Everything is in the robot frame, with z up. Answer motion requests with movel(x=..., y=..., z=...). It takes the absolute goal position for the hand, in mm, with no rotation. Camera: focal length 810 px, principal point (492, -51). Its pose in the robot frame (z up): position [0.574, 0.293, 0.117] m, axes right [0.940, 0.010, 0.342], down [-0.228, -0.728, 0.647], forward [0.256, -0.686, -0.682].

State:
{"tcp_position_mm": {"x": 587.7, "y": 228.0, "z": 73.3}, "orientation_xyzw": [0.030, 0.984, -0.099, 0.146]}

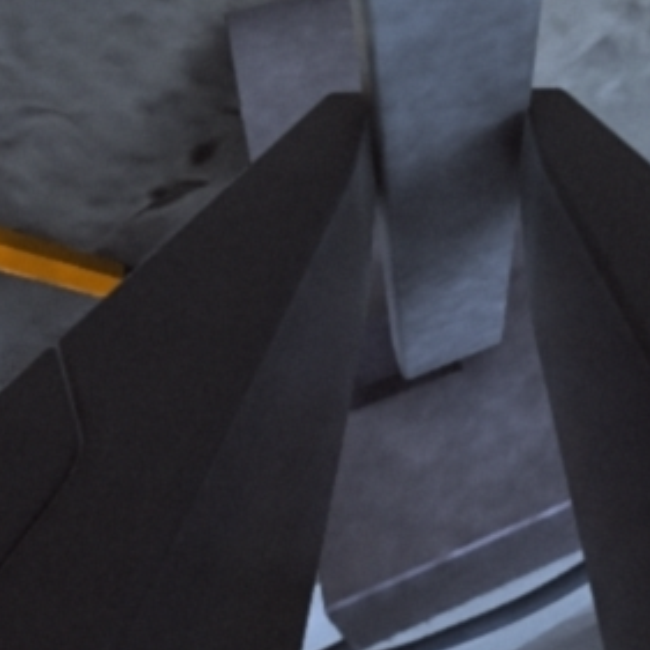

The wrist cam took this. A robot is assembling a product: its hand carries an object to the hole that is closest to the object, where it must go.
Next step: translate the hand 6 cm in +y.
movel(x=587.7, y=288.0, z=73.3)

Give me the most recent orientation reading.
[0.030, 0.984, -0.099, 0.146]
